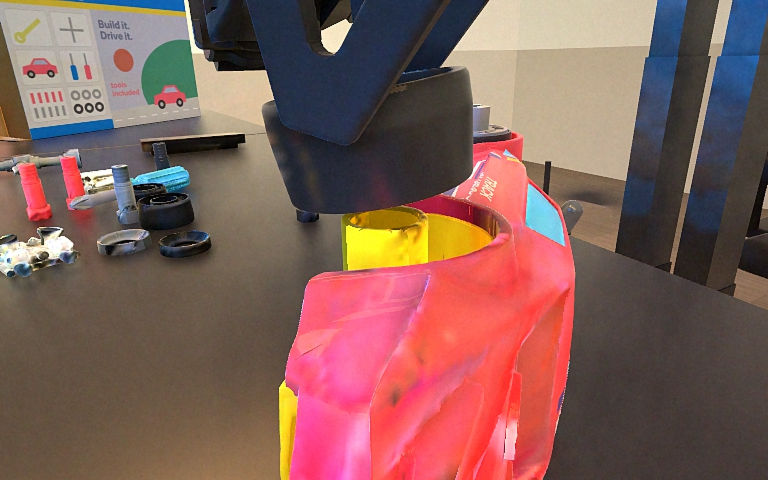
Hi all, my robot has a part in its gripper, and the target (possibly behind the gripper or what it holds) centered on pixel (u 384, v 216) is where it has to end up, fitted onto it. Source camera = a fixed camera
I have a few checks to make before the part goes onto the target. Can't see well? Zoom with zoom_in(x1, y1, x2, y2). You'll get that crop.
zoom_in(240, 10, 560, 330)
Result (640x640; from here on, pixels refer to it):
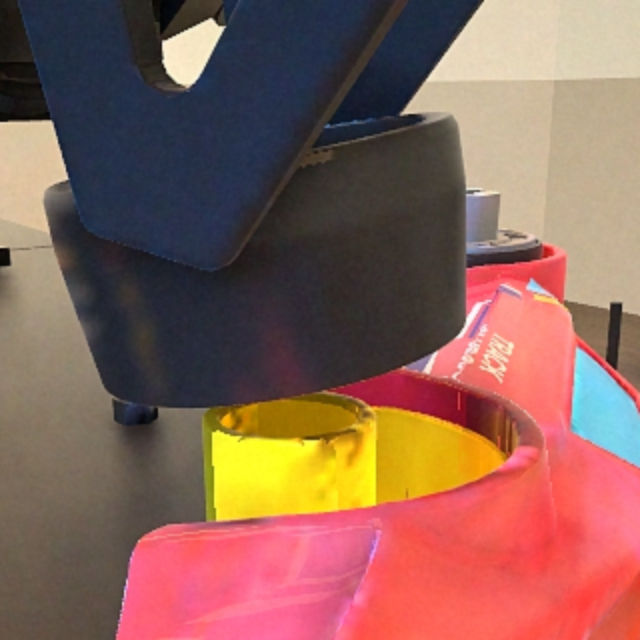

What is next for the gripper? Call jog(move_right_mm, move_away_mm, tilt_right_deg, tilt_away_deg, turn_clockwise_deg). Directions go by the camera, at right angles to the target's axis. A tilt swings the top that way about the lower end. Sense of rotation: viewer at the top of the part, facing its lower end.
jog(0.6, -8.6, 9, 1, 0)
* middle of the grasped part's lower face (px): (283, 345)
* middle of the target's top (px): (289, 412)
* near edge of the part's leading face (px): (284, 400)
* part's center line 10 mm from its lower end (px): (268, 263)
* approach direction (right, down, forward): [0.02, 0.94, 0.35]
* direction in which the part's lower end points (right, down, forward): [0.17, 0.92, 0.36]
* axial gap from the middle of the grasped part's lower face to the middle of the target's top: 5.9 mm
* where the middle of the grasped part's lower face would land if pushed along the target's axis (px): (283, 391)
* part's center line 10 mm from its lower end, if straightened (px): (281, 262)
